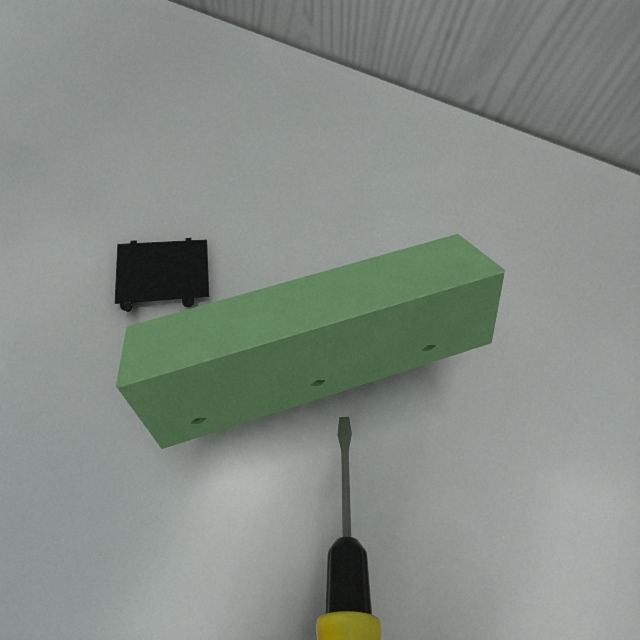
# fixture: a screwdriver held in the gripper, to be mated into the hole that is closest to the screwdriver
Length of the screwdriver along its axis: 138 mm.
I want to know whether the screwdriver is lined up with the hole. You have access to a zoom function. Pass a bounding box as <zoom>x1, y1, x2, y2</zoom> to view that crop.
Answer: <zoom>270, 370, 430, 530</zoom>
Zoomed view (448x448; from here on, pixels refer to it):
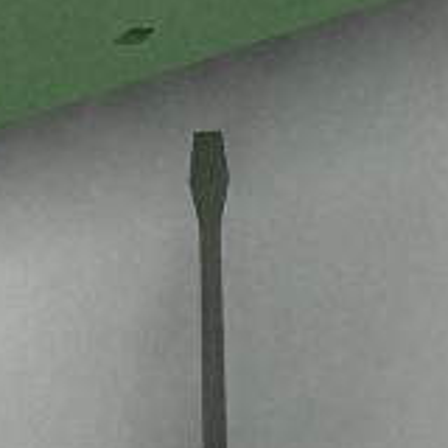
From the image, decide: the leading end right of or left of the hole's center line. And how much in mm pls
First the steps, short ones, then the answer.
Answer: Leading end at [207, 131], hole at [134, 36]
Gap along the axis ≈ 18.6 mm
Pushed straight in, it lands at [169, 38]
Its miss has a component of 32.3 px right
Scale that way ≈ 6.5 px/mm
Offset = 32.3 / 6.5 = 5.0 mm
Answer: 5.0 mm right
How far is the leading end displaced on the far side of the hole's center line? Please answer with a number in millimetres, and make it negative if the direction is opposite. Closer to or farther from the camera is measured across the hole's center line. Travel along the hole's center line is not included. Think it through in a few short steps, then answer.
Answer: Leading end at [207, 131], hole at [134, 36]
Gap along the axis ≈ 18.6 mm
Pushed straight in, it lands at [169, 38]
Its miss has a component of 15.3 px away from the camera
Scale that way ≈ 4.33 px/mm
Offset = 15.3 / 4.33 = 3.5 mm
Answer: 3.5
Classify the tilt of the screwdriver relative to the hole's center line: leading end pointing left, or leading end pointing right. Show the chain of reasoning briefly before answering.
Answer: Leading end at [207, 131]
30 mm back along its center line: [212, 337]
If it were straight, that would be at [286, 323]
The difference has a component of 74.1 px left
At about 8.28 px/mm, that's 74.1 / 8.28 = 8.9 mm
Its back end leans asin(8.9 / 30) = 17° that way, so its leading end points right
Answer: right
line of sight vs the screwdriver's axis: 54 deg
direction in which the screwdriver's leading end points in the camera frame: [0.03, -0.64, 0.77]
